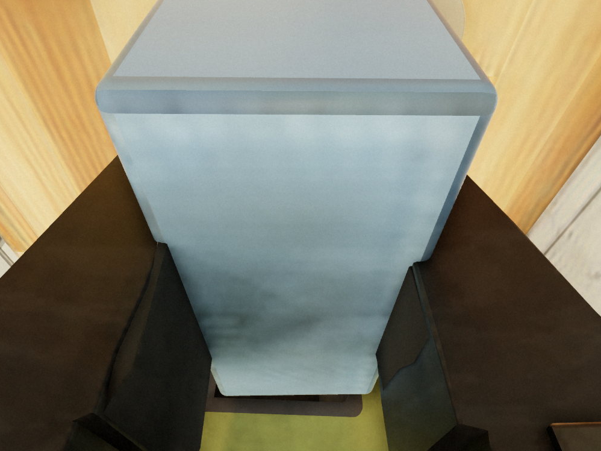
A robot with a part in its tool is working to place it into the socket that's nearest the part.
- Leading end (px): (296, 325)
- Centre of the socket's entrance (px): (278, 327)
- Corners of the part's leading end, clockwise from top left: (235, 268), (355, 268), (373, 396), (219, 398)
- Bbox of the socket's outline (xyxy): [197, 265, 350, 403]
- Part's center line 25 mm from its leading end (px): (297, 250)
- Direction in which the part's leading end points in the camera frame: [-0.02, 0.68, 0.73]
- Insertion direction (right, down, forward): [-0.13, 0.67, 0.73]
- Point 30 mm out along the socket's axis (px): (294, 242)
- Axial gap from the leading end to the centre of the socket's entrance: 6 mm
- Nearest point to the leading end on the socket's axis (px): (281, 314)
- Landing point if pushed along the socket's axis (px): (293, 337)
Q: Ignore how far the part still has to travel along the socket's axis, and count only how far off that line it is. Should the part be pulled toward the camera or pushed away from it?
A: pushed
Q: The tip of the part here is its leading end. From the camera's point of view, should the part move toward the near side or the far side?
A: Toward the far side.
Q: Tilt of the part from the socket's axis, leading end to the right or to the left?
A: Right
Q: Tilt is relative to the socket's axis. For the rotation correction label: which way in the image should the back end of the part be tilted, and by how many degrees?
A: Right, 6.3°
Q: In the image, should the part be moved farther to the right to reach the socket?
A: No
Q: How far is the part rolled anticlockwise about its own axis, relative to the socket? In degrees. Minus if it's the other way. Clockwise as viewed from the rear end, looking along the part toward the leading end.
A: +1.0
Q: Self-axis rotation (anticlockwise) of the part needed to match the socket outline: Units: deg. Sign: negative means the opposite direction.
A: -1.0
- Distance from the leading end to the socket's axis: 4 mm
